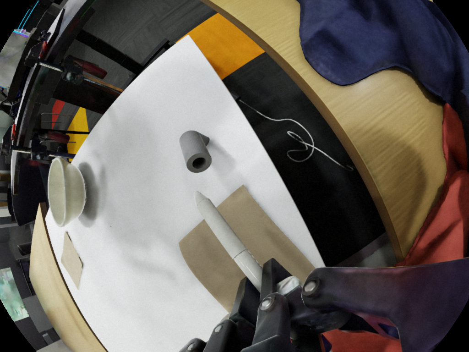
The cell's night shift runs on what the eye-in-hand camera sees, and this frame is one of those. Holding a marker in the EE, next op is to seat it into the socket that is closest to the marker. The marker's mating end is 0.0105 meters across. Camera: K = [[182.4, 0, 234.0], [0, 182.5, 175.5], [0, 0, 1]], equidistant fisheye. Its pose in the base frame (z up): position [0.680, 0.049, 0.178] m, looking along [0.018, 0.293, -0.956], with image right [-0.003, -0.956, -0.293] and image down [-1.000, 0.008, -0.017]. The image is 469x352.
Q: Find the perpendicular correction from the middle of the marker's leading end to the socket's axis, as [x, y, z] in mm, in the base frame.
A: [-0.3, -7.8, -9.4]
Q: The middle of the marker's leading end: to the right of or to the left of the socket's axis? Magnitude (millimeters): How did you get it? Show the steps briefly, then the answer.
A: Leading end at (195, 192), socket at (199, 163)
Gap along the axis ≈ 33.0 mm
Pushed straight in, it lands at (185, 162)
Its miss has a component of 12.6 px left
Scale that way ≈ 1.2 px/mm
Offset = 12.6 / 1.2 = 10.5 mm
Answer: 10.5 mm left
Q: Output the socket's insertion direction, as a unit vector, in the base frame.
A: [0.69, 0.55, -0.47]
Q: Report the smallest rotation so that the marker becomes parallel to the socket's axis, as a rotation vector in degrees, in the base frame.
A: [-10, 7, -7]
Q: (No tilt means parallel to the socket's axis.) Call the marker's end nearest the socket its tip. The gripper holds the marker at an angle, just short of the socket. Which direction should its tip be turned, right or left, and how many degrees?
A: Right, 13 degrees
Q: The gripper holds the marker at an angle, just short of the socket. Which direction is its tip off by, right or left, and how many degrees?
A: Left, 13 degrees
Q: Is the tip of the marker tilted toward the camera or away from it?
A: toward
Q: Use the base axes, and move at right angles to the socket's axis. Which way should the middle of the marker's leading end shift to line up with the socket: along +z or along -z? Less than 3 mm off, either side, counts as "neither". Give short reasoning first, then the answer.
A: Move right ≈ 10.5 mm, along [0.35, -0.83, -0.44]
Move to the far side ≈ 6.3 mm, along [-0.63, 0.14, -0.76]
z: 10.5 × -0.44 + 6.3 × -0.76 = -9.4 mm
Answer: -z
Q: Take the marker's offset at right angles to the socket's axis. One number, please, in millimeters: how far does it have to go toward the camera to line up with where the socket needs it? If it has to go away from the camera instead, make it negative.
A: -6.3 mm
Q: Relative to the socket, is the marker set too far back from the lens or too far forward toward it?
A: Too far forward toward the lens, 6.3 mm.
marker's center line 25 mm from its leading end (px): (214, 220)
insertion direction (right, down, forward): [-0.39, -0.68, 0.63]
